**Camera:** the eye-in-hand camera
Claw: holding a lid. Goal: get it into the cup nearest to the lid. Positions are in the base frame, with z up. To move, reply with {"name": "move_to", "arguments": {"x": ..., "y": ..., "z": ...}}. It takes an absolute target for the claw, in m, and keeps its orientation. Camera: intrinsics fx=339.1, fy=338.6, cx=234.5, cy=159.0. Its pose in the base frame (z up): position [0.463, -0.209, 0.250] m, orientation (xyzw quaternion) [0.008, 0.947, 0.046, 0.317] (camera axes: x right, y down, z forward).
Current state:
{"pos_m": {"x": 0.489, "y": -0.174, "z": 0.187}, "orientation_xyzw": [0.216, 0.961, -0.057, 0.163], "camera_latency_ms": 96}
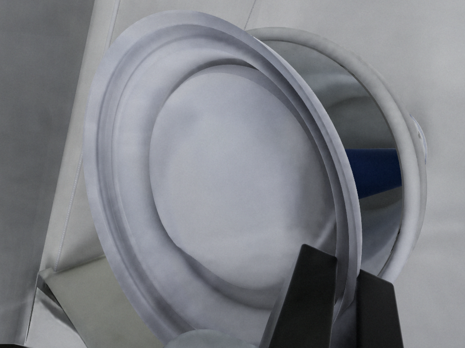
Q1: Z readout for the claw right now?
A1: 0.187 m
